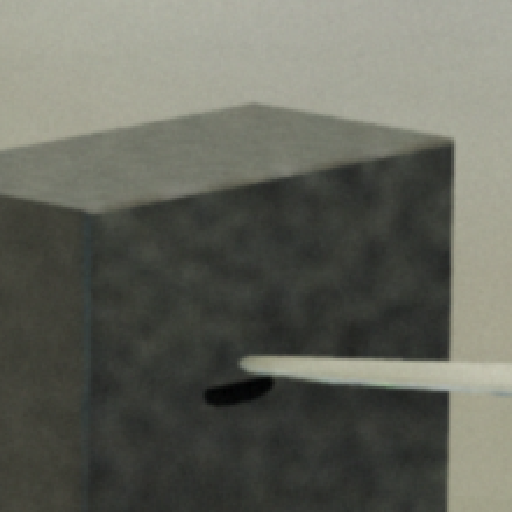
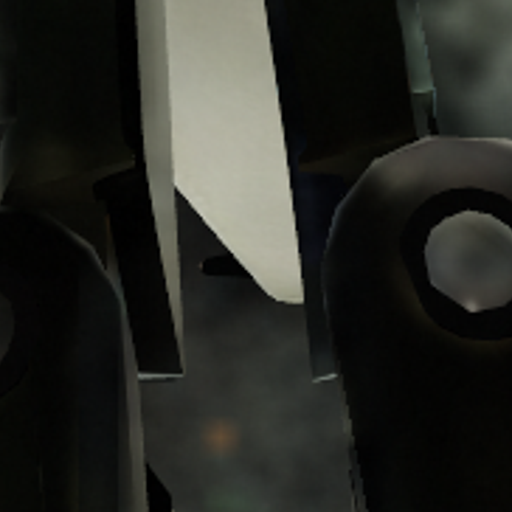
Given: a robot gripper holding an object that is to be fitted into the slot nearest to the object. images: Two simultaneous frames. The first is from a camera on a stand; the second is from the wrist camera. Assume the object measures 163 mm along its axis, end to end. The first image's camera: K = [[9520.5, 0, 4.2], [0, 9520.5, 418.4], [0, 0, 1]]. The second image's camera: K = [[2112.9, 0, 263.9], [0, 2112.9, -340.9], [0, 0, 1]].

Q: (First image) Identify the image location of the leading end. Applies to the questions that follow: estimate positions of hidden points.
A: (239, 361)
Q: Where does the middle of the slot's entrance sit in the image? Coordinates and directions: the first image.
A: (238, 393)
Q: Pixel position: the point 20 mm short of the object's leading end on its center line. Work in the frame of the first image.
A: (397, 380)
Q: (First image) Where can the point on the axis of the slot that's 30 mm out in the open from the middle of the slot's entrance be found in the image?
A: (444, 435)
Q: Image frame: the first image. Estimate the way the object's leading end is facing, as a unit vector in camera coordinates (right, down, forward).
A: [-0.84, -0.11, 0.53]
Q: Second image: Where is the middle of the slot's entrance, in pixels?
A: (261, 265)
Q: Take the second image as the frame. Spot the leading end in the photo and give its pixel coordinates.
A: (299, 300)
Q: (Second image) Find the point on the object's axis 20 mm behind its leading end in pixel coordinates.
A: (282, 203)
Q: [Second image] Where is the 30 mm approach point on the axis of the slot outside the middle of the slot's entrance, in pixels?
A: (303, 106)
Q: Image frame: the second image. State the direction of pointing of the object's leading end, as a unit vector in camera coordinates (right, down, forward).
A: [0.08, 0.63, 0.77]
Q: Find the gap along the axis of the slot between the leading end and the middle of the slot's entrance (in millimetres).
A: 2.9
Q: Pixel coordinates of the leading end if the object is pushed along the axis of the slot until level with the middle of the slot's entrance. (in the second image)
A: (295, 313)
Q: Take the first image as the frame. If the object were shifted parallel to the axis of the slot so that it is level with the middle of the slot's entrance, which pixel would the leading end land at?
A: (220, 357)
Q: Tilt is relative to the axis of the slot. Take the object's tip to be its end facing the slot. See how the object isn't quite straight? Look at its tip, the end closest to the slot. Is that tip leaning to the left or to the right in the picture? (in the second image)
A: Right
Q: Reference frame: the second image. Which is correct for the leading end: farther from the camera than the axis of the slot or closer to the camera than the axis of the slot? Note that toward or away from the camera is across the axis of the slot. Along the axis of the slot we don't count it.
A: Closer
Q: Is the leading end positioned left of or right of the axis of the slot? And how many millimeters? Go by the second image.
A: 4.1 mm right
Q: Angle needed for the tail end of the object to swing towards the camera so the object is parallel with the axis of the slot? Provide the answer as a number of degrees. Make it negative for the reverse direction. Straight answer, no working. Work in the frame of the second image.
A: -4
